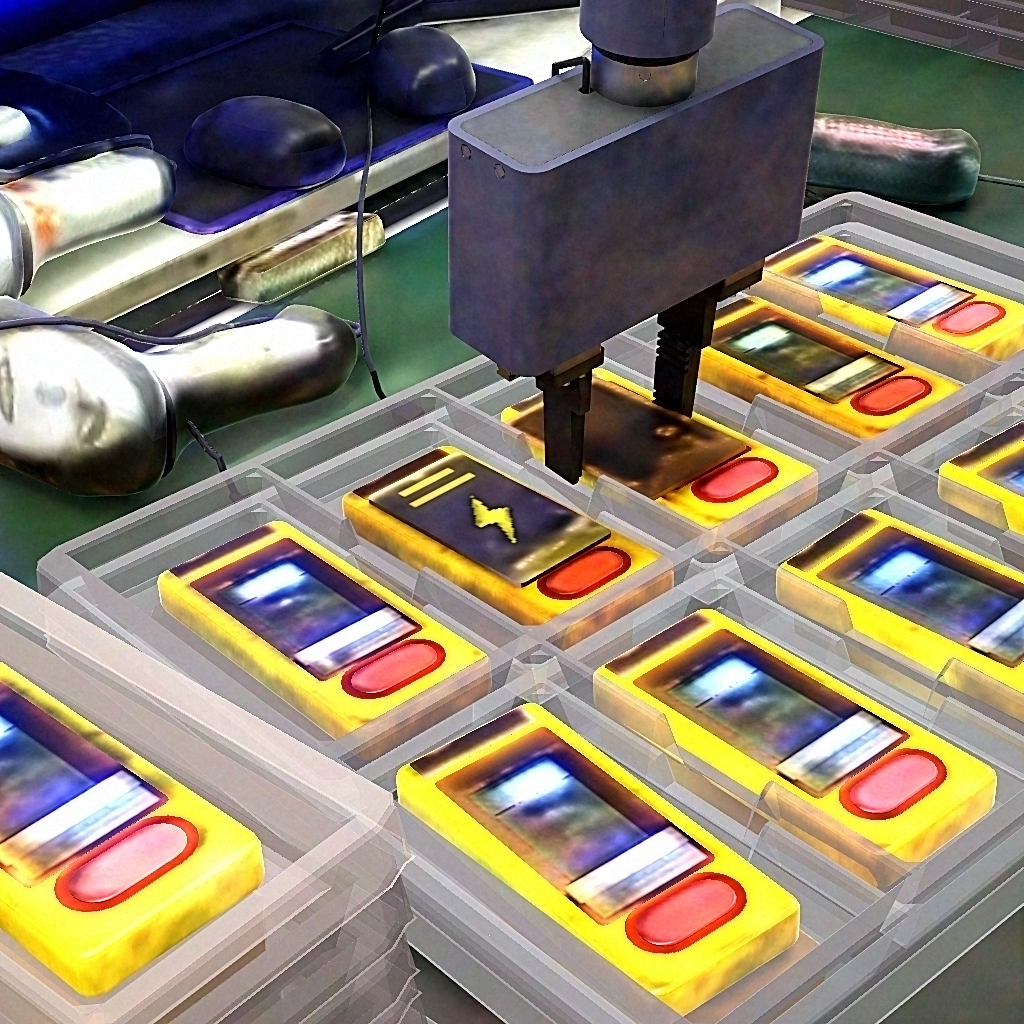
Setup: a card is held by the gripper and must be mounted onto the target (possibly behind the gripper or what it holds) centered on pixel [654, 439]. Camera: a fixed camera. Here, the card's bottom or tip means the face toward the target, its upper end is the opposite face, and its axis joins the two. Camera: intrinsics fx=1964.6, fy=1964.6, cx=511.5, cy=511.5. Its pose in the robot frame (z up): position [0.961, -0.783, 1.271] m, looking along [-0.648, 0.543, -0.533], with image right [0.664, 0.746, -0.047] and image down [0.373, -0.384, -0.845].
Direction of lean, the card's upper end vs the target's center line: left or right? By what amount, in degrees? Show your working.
Bottom at (621, 438)
10 mm back along its center line: (620, 416)
If it were straight, that would be at (621, 416)
The difference has a component of 0.7 px left
At about 2.51 px/mm, that's 0.7 / 2.51 = 0.3 mm
Its upper end leans asin(0.3 / 10) = 2° that way, so its bottom points right
=> left, 2°
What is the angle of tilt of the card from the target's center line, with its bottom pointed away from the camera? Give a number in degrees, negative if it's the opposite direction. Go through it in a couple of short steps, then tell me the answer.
If it were straight, the card would be seen about 60° from end-on
It's seen about 60° from end-on
Its upper end leans 60 - 60 = 0°
=> 0
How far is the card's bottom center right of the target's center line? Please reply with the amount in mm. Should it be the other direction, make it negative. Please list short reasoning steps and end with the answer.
Bottom at (621, 438), target at (654, 439)
Gap along the axis ≈ 5.3 mm
Pushed straight on, it lands at (621, 449)
Its miss has a component of 32.8 px left
Scale that way ≈ 2.47 px/mm
Offset = 32.8 / 2.47 = 13.3 mm
=> -13.3
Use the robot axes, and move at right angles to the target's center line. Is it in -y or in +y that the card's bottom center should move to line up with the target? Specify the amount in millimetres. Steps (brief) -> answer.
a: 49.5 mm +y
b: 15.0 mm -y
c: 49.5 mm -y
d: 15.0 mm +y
Move right ≈ 13.3 mm, along [0.70, 0.72, 0.00]
Move away from the camera ≈ 7.8 mm, along [-0.72, 0.70, 0.00]
y: 13.3 × 0.72 + 7.8 × 0.7 = 15.0 mm
=> d
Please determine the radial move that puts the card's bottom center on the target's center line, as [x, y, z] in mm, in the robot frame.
[3.7, 14.9, 0.0]
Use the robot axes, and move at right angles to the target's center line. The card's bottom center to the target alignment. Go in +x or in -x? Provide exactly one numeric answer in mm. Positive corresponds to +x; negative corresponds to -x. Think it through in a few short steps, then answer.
Move right ≈ 13.3 mm, along [0.70, 0.72, 0.00]
Move away from the camera ≈ 7.8 mm, along [-0.72, 0.70, 0.00]
x: 13.3 × 0.7 + 7.8 × -0.72 = 3.7 mm
=> +3.7
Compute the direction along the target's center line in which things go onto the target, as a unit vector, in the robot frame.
[0.00, 0.00, -1.00]
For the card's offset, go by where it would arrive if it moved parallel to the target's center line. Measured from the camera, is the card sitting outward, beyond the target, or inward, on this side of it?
Inward
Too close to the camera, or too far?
Too close.
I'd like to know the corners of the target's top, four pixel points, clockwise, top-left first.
(496, 410), (596, 363), (823, 469), (721, 527)
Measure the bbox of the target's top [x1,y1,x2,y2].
[496, 363, 823, 527]
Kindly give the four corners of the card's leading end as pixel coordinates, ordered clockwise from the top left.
(499, 428), (595, 380), (748, 448), (649, 503)
